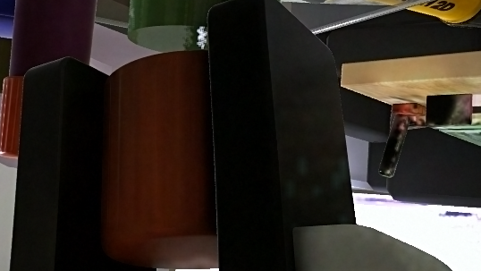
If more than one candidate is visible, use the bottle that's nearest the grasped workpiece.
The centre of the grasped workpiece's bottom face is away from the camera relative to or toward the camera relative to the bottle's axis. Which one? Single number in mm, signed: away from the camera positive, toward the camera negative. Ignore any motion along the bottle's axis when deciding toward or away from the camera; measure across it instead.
-1.5
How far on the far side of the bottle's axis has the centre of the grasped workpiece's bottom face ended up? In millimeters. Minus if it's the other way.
-1.5
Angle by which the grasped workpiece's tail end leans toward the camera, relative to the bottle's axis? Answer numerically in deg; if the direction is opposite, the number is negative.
+15.3
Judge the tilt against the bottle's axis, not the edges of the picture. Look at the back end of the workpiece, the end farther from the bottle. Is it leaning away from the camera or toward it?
Toward it
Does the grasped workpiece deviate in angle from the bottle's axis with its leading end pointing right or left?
left
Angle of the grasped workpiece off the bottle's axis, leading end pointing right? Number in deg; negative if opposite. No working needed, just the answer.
-5.7
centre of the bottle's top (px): (202, 44)
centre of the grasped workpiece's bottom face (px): (194, 88)
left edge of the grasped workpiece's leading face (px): (103, 89)
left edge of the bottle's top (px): (126, 38)
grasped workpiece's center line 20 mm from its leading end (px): (198, 238)
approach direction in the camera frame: [0.08, -0.98, 0.16]
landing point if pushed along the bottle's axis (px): (198, 41)
